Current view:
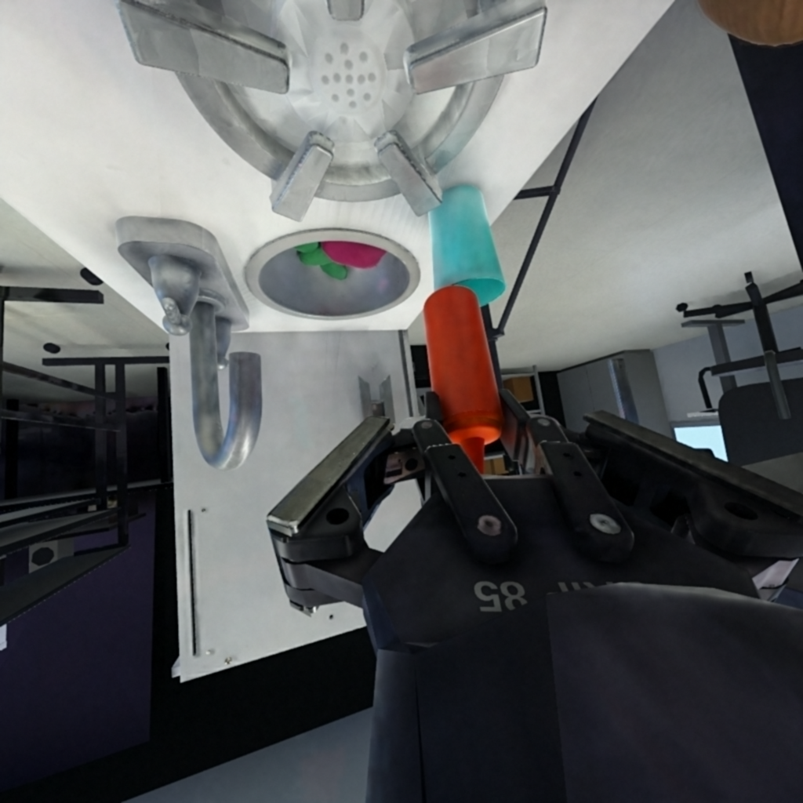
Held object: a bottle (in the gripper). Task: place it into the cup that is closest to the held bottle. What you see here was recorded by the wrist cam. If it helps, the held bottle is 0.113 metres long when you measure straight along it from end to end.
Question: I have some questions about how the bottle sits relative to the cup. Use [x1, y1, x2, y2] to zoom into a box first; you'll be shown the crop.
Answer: [310, 220, 600, 510]
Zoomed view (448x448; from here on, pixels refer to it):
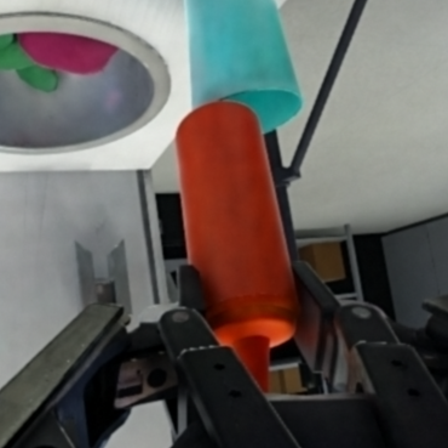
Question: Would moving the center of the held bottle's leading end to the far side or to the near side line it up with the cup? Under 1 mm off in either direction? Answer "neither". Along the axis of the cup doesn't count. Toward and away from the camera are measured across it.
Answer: Far side
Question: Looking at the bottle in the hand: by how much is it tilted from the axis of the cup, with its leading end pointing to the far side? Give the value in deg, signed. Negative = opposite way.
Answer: 22.6
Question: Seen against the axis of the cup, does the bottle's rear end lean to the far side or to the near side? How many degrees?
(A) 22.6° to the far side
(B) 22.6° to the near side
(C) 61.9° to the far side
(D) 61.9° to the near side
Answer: B
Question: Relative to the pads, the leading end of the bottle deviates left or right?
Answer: Left
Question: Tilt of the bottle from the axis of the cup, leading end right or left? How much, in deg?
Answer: Left, 1.1°
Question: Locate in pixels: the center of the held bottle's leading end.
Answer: (216, 133)
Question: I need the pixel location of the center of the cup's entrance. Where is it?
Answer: (246, 117)
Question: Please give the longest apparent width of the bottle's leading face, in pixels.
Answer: 87 px
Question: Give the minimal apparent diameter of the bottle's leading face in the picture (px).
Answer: 62 px
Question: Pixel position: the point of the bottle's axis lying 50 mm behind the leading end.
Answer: (232, 231)
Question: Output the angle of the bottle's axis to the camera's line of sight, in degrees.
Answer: 45.1°
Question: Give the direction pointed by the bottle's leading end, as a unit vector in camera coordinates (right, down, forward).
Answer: [-0.04, -0.88, 0.48]
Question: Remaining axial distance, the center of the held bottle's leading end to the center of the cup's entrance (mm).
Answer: 9.6 mm
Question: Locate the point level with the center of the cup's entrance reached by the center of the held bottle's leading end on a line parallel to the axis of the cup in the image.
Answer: (213, 111)
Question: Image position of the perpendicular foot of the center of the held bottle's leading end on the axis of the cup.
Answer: (249, 137)
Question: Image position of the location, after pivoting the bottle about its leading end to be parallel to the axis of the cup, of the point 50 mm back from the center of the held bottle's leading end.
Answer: (234, 250)
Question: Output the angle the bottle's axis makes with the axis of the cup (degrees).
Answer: 22.6°
